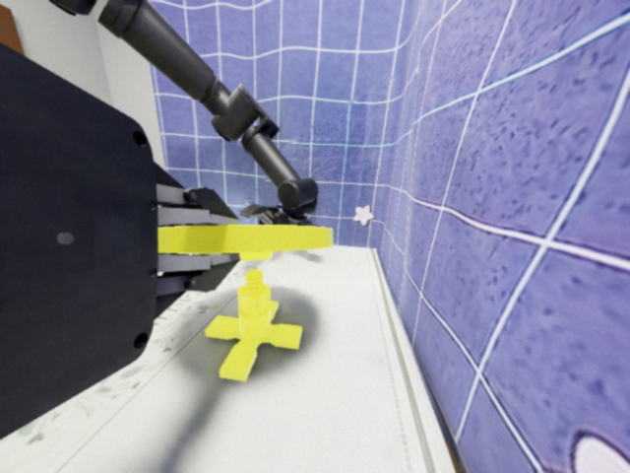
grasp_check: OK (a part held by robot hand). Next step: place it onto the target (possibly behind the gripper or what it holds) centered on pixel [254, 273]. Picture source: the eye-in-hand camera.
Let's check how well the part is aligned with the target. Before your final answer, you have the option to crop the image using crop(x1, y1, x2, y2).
crop(190, 210, 290, 310)
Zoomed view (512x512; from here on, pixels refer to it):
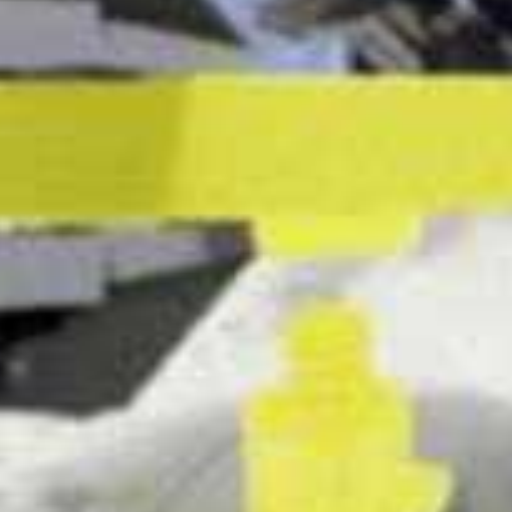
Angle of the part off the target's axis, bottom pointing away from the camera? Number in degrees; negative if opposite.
-19.0
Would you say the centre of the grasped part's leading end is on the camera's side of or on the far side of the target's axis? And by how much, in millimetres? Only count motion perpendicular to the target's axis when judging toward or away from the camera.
Can't tell exactly from this view: somewhere between 7.0 mm to the camera's side and 4.0 mm to the far side. I'd look again from closer, or from another side.
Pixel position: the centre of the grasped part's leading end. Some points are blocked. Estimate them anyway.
(332, 247)
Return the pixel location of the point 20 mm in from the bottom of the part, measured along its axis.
(331, 165)
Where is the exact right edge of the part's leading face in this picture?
(419, 243)
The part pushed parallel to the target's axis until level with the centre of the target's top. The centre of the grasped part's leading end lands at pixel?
(334, 321)
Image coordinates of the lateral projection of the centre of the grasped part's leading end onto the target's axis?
(325, 248)
